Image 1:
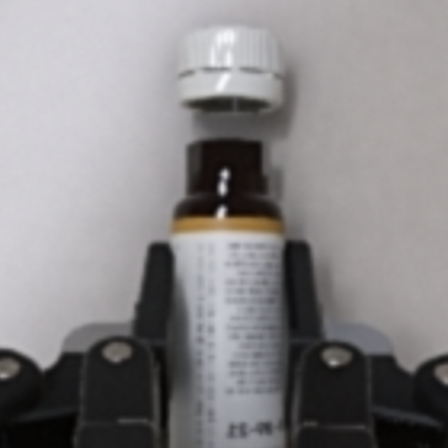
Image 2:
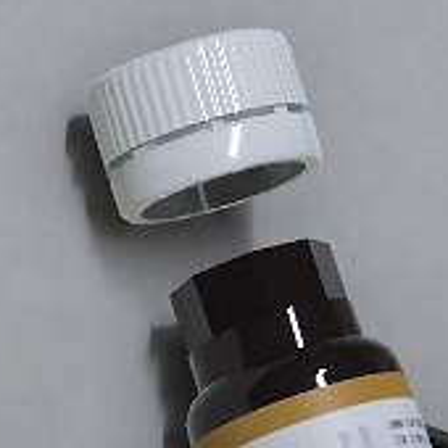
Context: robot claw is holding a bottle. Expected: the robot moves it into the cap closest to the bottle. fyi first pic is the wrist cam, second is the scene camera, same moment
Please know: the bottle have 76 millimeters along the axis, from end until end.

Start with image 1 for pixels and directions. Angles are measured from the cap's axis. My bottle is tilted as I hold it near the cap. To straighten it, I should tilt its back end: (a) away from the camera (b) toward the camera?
a

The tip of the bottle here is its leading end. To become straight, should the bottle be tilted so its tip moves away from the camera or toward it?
It should be tilted so its tip moves toward the camera.
